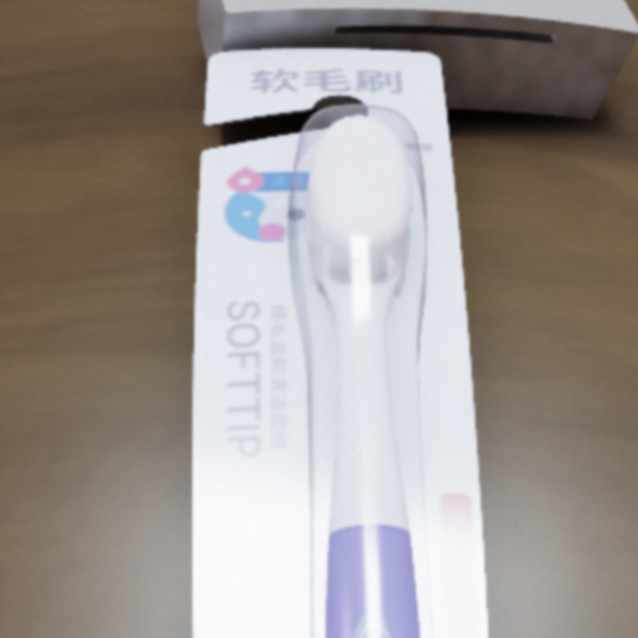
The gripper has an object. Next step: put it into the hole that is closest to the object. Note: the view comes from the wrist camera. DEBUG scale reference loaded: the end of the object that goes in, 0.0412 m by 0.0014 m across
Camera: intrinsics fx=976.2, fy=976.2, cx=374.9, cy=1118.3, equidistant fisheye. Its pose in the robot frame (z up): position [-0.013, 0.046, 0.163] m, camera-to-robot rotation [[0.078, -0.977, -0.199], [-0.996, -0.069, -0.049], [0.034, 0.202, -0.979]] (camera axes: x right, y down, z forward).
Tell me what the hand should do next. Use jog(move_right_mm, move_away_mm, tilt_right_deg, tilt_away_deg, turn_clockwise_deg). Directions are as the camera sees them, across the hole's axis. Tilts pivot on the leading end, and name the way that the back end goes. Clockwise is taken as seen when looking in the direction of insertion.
jog(22.6, 6.6, 9, 1, 5)
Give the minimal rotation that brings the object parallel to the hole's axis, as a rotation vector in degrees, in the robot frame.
[0, 2, 9]
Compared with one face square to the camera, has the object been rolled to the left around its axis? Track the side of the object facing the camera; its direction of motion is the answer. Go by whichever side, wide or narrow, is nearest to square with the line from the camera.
No
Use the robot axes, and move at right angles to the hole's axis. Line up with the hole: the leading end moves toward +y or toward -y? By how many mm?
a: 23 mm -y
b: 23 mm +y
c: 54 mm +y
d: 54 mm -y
a
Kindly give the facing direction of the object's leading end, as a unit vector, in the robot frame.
[0.99, 0.11, 0.03]
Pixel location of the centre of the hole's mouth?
(449, 31)
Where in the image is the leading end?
(324, 49)
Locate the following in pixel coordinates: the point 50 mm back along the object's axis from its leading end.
(329, 227)
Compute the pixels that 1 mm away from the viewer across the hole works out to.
3.4
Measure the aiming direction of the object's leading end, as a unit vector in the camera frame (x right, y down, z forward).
[-0.04, -0.97, -0.23]
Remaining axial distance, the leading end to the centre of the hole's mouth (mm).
4 mm
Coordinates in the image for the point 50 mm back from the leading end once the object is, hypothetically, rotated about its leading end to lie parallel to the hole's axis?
(377, 219)
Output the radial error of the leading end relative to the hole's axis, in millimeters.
24 mm
